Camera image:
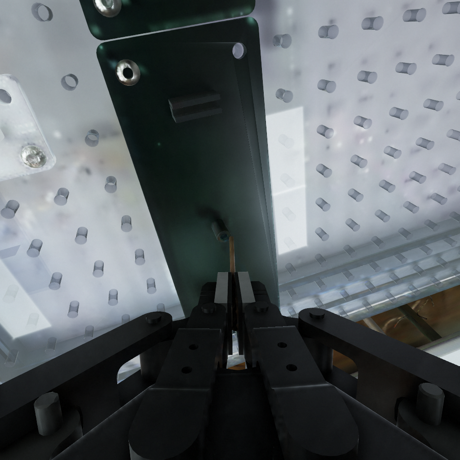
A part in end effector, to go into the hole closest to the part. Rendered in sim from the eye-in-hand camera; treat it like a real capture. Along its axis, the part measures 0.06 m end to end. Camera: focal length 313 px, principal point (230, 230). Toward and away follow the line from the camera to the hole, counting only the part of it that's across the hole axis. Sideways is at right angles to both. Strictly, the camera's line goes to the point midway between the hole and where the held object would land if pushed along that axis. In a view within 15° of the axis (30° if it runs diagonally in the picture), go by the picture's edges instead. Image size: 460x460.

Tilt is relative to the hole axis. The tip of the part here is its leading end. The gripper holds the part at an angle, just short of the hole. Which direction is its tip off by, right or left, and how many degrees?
Right, 16 degrees
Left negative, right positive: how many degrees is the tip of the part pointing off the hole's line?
16°
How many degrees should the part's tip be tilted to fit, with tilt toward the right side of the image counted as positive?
-16°
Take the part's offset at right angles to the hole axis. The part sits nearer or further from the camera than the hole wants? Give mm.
Further, 2.0 mm.
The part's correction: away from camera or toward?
Toward the camera.
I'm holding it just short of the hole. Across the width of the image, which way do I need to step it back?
To the left.
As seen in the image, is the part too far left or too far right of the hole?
Too far right
